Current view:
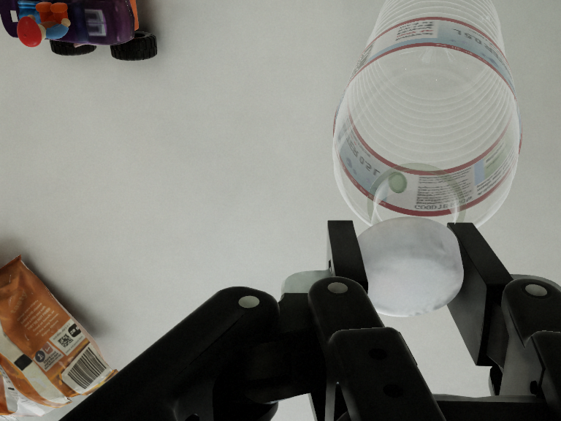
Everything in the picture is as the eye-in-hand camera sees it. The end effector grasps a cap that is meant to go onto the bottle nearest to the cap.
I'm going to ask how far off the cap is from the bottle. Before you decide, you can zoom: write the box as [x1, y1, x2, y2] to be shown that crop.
[310, 120, 490, 300]
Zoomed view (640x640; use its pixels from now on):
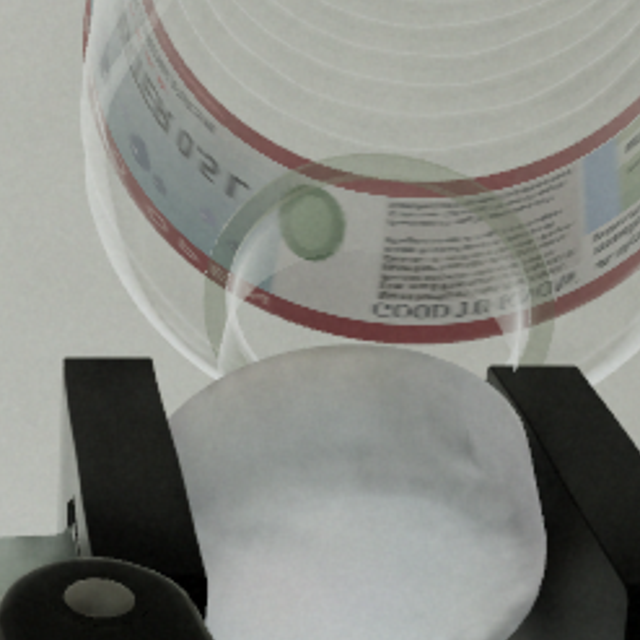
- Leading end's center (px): (331,472)
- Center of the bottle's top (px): (363,379)
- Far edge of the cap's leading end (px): (301,590)
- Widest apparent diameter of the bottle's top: 300 px
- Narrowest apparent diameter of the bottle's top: 246 px
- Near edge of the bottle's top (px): (385,251)
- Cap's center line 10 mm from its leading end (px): (348,579)
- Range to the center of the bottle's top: 16.9 cm
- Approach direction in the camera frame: [0.27, -0.51, 0.82]
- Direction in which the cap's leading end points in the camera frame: [0.03, -0.71, 0.70]
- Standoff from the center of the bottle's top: 8.2 mm
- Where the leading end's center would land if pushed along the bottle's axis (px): (342,413)
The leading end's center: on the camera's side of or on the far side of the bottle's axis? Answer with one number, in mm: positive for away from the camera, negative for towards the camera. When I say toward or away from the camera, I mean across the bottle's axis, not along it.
3.4
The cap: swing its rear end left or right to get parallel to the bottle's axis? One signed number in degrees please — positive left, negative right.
14
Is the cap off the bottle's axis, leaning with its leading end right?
No
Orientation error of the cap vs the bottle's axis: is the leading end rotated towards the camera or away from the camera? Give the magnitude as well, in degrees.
14° towards
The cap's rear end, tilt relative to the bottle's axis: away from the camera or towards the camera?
Away
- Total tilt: 19°
